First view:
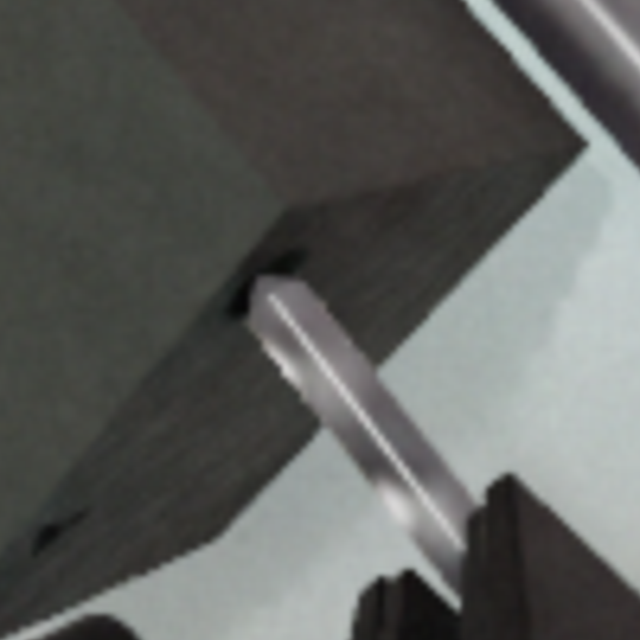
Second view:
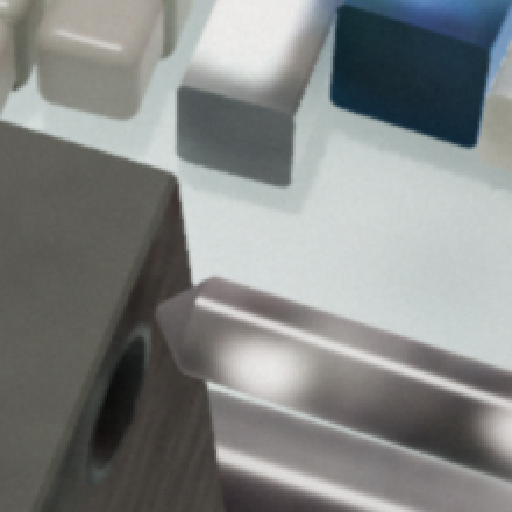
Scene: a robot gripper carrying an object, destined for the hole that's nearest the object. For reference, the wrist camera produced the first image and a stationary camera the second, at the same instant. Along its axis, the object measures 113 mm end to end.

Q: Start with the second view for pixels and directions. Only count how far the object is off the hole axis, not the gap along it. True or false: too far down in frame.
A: False
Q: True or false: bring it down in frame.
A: True
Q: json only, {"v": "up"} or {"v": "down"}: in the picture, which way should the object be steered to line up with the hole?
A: {"v": "down"}
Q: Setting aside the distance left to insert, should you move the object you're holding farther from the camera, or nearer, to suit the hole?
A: Farther
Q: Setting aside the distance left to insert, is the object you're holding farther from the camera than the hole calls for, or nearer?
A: Nearer
